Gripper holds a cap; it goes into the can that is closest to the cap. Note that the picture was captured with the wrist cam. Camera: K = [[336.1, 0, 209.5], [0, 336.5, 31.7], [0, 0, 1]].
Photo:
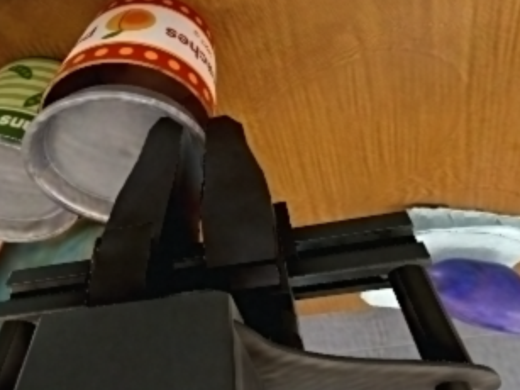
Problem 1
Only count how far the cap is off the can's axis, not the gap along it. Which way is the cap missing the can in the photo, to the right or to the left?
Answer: It's missing it to the right.

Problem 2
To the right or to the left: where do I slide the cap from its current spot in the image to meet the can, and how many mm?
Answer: To the left, 1.5 mm

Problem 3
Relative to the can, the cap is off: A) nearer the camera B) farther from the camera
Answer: B

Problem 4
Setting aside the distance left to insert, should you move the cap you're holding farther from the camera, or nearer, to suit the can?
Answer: Nearer

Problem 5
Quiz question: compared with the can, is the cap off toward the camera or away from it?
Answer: Away from it
